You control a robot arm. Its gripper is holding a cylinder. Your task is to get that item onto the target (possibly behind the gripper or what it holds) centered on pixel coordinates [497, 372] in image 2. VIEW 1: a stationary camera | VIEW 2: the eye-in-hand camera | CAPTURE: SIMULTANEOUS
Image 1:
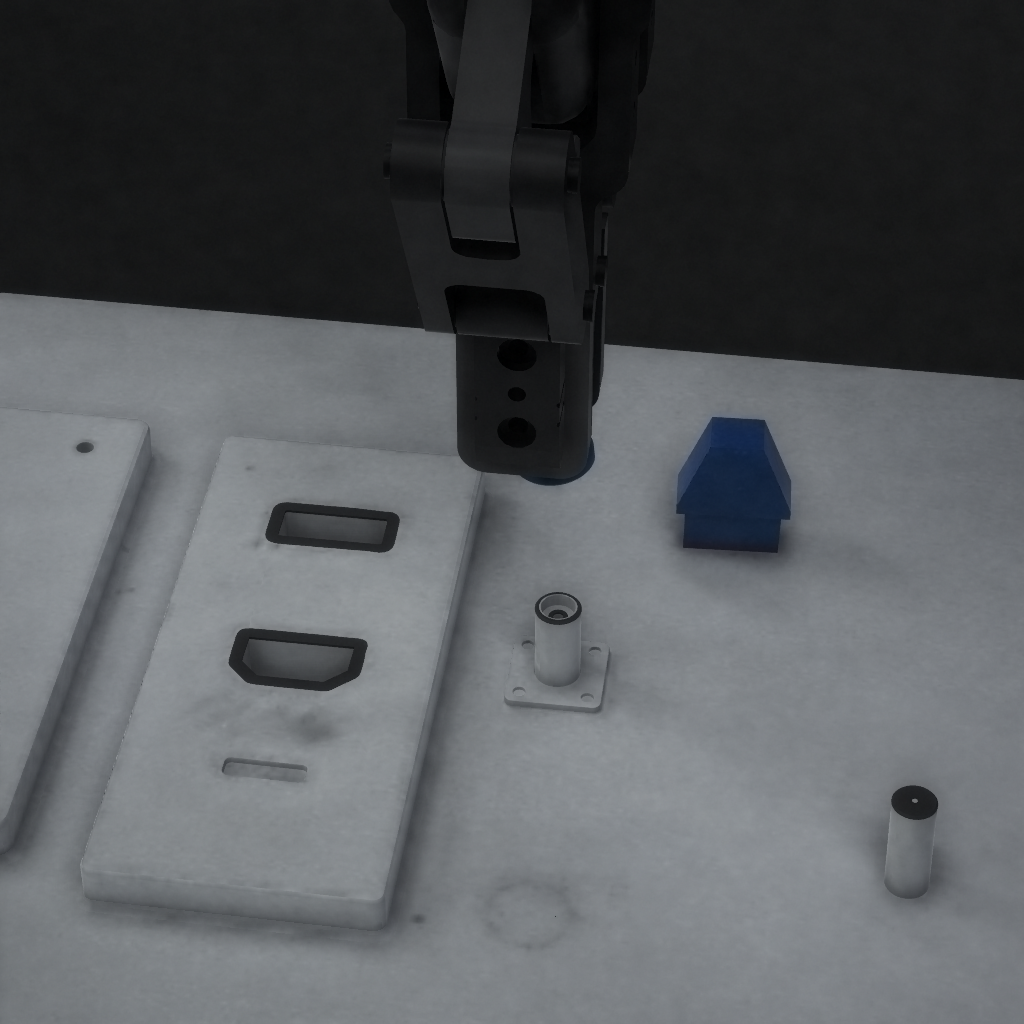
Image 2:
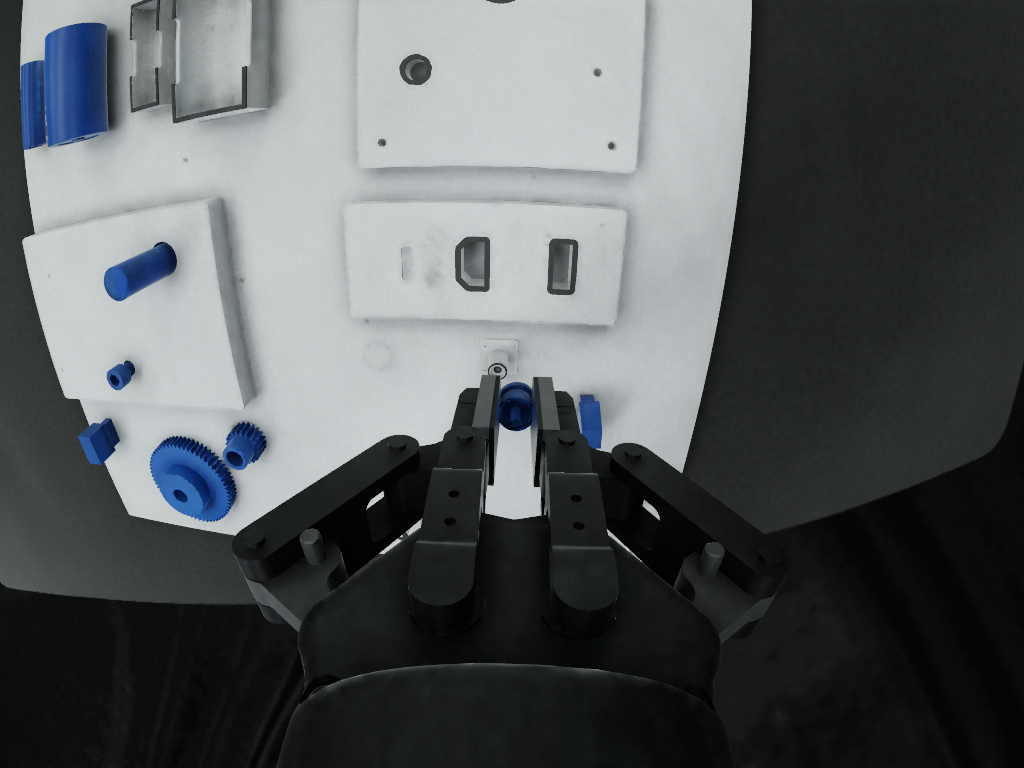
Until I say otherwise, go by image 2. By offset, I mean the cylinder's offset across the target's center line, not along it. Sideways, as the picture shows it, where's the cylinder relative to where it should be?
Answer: Too far right

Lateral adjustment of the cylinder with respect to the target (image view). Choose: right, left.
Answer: Left

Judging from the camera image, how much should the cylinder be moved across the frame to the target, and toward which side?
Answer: 8 mm toward the left

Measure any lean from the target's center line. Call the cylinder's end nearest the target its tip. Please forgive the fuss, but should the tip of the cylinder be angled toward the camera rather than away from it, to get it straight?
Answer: Yes

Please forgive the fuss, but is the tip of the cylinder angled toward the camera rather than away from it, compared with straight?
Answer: No

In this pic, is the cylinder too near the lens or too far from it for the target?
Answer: Too near

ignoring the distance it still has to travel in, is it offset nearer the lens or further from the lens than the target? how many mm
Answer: nearer the lens, 2 mm
